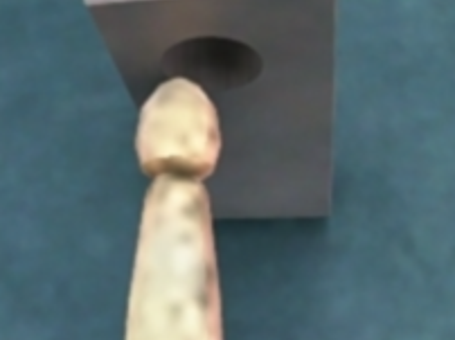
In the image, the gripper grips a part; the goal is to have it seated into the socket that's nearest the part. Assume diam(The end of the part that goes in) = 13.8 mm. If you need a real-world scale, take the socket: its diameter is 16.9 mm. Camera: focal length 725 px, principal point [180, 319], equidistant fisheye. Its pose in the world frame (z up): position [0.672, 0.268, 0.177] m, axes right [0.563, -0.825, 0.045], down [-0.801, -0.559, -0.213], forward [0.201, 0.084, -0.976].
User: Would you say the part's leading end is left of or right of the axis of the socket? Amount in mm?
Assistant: left, 5 mm

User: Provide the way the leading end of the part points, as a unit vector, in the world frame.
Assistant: [0.83, 0.55, 0.08]

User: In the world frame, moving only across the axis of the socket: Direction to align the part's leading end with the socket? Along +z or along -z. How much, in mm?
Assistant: +z, 3 mm

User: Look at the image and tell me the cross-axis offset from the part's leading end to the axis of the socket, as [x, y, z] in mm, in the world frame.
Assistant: [2.7, -4.3, 3.3]

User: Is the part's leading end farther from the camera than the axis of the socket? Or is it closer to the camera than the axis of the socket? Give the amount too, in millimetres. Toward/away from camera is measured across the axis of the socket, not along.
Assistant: farther, 3 mm

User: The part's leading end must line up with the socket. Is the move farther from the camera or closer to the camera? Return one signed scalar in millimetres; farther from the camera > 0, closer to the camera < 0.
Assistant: -3

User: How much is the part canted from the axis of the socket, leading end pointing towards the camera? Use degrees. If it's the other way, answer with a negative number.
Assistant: 4.4

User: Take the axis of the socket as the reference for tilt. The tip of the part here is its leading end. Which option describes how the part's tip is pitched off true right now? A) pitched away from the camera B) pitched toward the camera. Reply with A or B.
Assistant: B

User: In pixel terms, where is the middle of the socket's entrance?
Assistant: [211, 65]

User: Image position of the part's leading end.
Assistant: [179, 80]

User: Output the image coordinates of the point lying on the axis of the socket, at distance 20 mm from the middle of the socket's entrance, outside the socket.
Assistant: [209, 174]

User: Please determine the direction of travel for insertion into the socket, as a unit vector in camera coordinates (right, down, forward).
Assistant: [0.04, -0.98, 0.21]

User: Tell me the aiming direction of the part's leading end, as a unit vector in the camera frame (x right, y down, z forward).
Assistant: [0.02, -0.99, 0.14]

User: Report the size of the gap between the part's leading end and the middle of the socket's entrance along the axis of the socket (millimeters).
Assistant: 1 mm

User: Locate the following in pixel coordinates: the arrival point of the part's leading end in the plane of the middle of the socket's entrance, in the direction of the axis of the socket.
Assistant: [179, 73]
